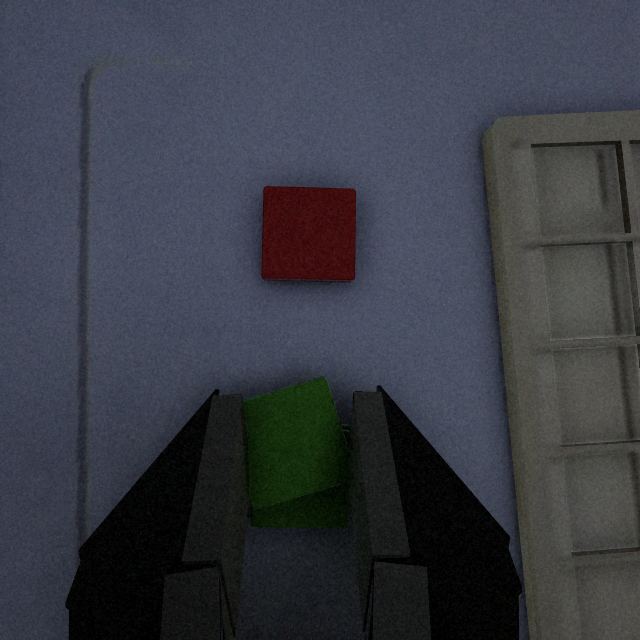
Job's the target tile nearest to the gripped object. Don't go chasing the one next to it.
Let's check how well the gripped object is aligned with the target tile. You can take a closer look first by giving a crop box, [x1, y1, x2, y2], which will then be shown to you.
[160, 260, 540, 640]
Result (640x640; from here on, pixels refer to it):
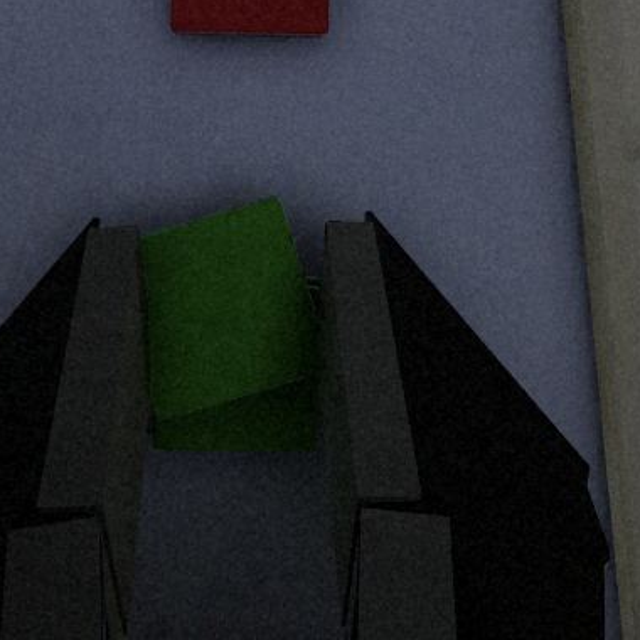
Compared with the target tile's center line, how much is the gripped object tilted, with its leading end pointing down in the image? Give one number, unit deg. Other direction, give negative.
-13
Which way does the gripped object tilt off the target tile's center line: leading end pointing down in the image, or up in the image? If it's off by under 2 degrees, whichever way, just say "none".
up
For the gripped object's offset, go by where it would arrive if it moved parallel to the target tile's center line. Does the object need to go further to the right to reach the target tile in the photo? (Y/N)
Y
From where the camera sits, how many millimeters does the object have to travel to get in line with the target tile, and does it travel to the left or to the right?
3 mm, to the right
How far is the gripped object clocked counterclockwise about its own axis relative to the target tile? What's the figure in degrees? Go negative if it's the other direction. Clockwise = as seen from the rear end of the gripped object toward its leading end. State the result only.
19
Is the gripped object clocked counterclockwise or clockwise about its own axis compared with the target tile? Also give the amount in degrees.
19 degrees counterclockwise
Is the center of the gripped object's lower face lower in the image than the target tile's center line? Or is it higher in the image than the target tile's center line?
higher
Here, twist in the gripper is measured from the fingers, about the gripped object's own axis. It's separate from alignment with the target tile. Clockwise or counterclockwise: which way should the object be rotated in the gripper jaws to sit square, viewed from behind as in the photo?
Clockwise
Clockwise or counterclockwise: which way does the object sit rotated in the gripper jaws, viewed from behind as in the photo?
Counterclockwise
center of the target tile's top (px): (237, 368)
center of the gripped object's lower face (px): (217, 304)
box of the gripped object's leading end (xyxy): [100, 192, 331, 412]
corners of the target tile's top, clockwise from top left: (158, 282), (321, 287), (316, 454), (151, 451)
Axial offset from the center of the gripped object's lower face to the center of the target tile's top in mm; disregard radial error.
Can't tell exactly when looking along the axis: roughly 3 to 19 mm. A side view would settle it.
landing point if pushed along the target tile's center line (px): (218, 287)
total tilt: 13 degrees
